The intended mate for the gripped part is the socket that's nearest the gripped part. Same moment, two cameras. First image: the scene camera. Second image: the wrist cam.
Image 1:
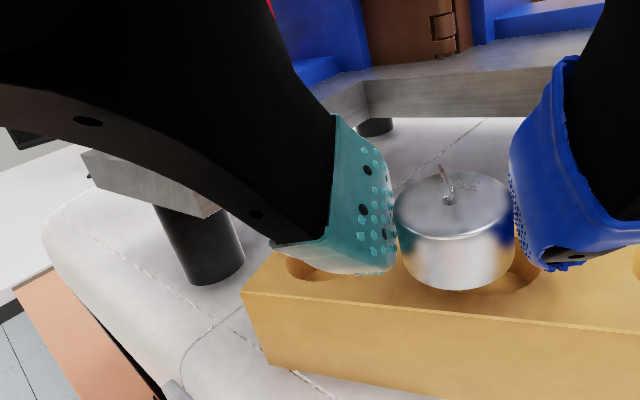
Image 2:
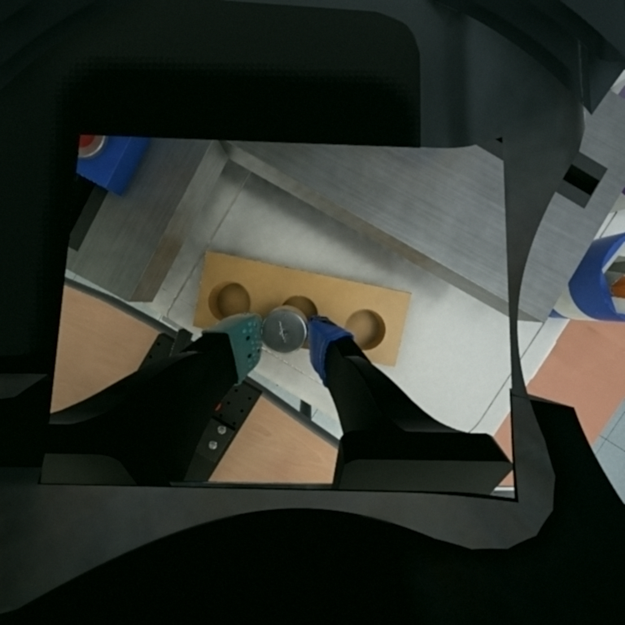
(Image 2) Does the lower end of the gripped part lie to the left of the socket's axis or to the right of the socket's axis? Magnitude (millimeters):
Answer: 5.9 mm left
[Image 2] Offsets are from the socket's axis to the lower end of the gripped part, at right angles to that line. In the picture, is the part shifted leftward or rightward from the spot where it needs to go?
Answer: It's shifted leftward.
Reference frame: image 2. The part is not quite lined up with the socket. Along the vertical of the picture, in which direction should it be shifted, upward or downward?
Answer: Upward
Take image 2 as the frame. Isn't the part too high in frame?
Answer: No
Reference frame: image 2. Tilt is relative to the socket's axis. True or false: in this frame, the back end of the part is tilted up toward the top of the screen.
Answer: False
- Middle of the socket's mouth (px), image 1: (483, 260)
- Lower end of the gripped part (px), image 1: (456, 252)
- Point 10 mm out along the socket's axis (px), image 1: (479, 225)
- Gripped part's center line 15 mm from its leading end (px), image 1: (449, 199)
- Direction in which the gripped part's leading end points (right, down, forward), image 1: [0.26, 0.82, 0.52]
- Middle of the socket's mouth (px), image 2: (297, 316)
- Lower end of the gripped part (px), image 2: (286, 326)
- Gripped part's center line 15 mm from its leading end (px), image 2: (283, 332)
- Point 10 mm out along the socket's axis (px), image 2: (296, 317)
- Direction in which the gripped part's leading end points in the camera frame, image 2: [-0.01, -0.15, 0.99]
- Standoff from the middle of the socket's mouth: 6.7 mm
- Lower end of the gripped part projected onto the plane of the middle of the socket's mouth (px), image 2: (288, 325)
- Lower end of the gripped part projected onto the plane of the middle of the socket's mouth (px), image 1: (459, 276)
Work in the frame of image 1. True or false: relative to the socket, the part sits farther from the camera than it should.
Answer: False
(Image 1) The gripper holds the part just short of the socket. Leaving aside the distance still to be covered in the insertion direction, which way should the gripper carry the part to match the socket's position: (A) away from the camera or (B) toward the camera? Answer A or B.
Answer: A
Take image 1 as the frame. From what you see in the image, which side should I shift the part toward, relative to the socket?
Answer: The right
